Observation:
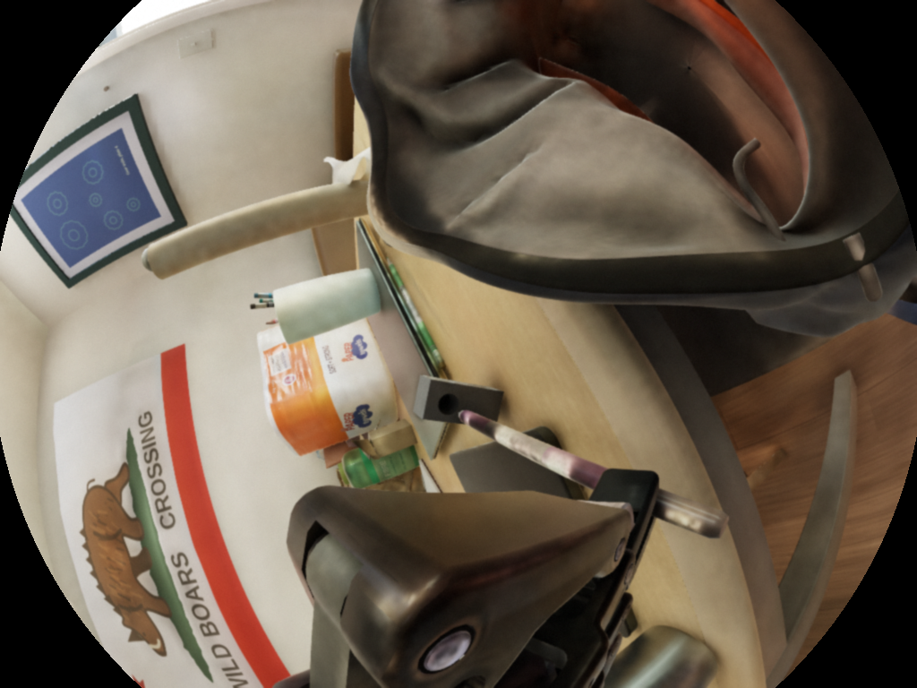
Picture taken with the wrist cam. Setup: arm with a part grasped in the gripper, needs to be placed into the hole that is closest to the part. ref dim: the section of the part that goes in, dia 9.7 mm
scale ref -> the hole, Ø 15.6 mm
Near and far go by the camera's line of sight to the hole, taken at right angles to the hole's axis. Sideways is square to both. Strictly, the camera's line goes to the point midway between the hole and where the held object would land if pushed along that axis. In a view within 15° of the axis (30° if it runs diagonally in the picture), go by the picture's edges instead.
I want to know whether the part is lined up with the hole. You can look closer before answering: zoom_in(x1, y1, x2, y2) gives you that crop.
zoom_in(390, 360, 490, 460)
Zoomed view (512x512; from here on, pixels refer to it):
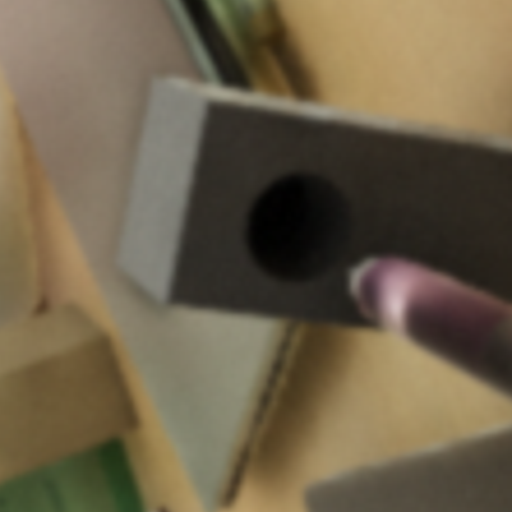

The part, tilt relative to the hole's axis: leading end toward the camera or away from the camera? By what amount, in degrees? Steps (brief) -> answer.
Leading end at [350, 271]
30 mm back along its center line: [453, 322]
If it were straight, that would be at [447, 326]
The difference has a component of 3.8 px away from the camera
At about 6.8 px/mm, that's 3.8 / 6.8 = 0.6 mm
Its rear end leans asin(0.6 / 30) = 1° that way, so its leading end points toward the camera
Answer: toward, 1 deg

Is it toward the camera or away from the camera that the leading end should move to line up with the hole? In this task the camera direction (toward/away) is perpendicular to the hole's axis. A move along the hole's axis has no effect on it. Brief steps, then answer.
Leading end at [350, 271], hole at [299, 228]
Gap along the axis ≈ 0.2 mm
Pushed straight in, it lands at [350, 271]
Its miss has a component of 65.2 px away from the camera
Scale that way ≈ 6.41 px/mm
Offset = 65.2 / 6.41 = 10.2 mm
Answer: toward
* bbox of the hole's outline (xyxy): [246, 172, 351, 283]
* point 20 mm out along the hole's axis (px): [358, 261]
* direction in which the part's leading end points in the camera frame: [-0.43, -0.03, 0.90]
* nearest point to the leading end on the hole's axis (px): [300, 228]
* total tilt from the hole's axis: 2 deg
